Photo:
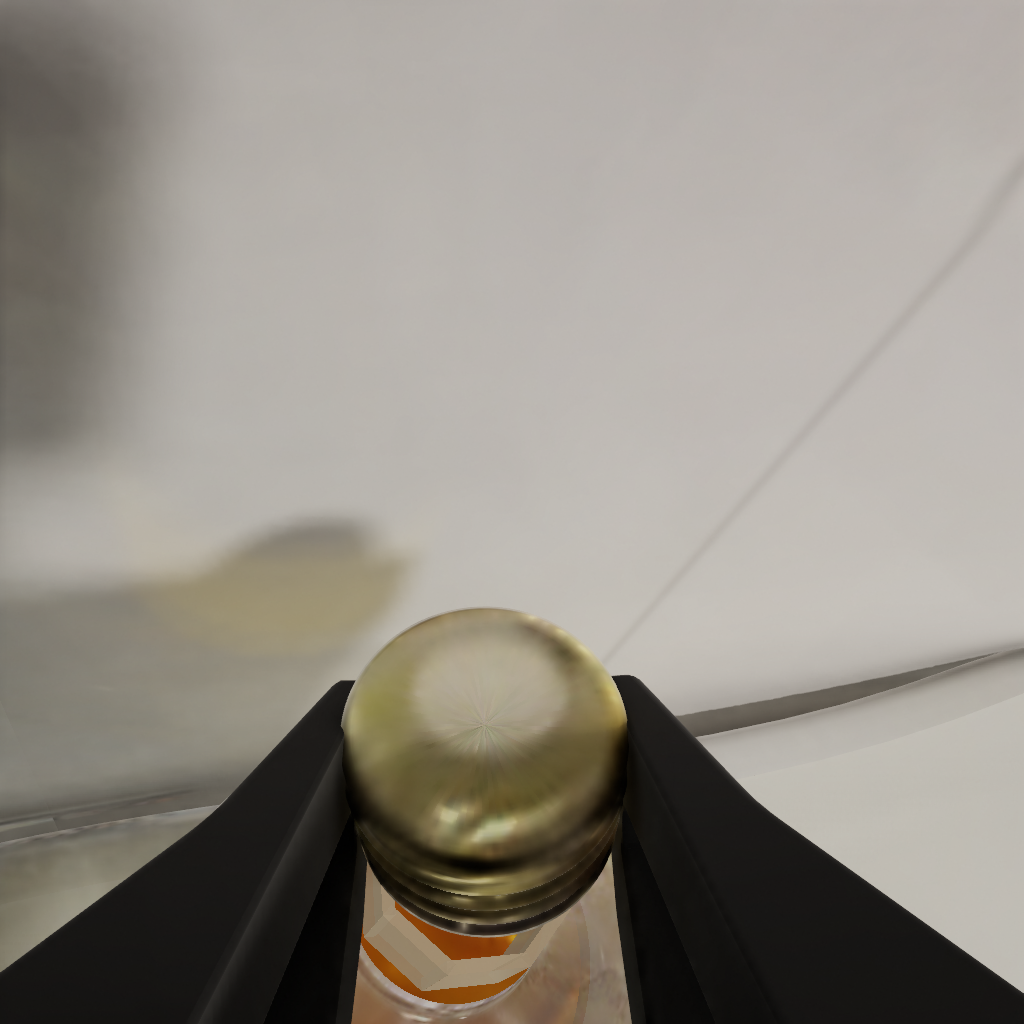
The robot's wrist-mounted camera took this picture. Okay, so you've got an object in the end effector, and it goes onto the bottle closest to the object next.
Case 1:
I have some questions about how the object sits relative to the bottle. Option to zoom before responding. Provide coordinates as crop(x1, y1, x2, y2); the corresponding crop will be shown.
crop(170, 424, 770, 1024)
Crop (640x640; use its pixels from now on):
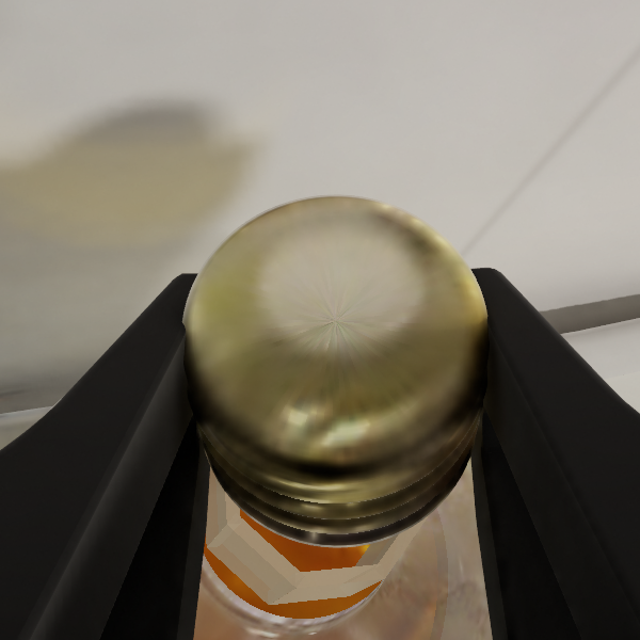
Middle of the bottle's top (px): (329, 470)
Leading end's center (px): (339, 401)
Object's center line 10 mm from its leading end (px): (340, 362)
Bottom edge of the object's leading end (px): (337, 548)
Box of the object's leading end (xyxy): [199, 276, 478, 546]
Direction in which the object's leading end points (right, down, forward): [-0.03, 0.59, 0.80]
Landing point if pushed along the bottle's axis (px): (329, 412)
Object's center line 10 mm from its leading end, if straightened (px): (364, 373)

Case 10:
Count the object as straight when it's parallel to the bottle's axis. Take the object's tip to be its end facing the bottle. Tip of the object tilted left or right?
Right

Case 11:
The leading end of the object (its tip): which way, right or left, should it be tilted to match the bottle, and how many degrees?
Left, 13°

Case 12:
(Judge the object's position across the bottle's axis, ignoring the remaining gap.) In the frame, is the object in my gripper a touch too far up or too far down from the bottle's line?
up

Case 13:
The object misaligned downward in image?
No

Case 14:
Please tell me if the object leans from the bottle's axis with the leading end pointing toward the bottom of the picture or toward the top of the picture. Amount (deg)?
Down, 5°
